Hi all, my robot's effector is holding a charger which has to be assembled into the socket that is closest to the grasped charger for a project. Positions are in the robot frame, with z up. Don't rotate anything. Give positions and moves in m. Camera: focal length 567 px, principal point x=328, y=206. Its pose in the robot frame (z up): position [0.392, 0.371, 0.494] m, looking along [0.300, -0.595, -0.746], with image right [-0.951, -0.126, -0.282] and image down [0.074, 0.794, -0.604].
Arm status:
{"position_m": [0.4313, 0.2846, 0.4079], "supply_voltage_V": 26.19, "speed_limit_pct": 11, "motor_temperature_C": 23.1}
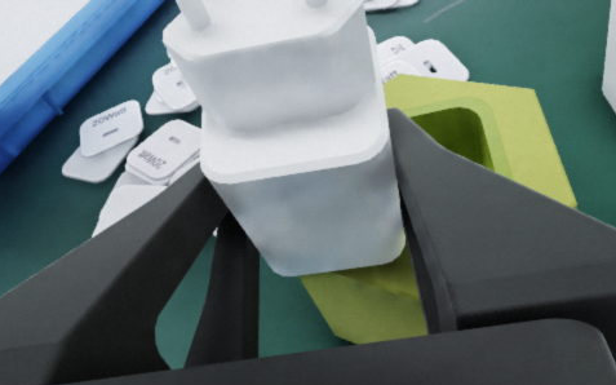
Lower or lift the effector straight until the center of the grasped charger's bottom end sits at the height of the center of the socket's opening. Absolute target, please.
[0.4313, 0.2846, 0.4038]

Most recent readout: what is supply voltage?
26.19 V
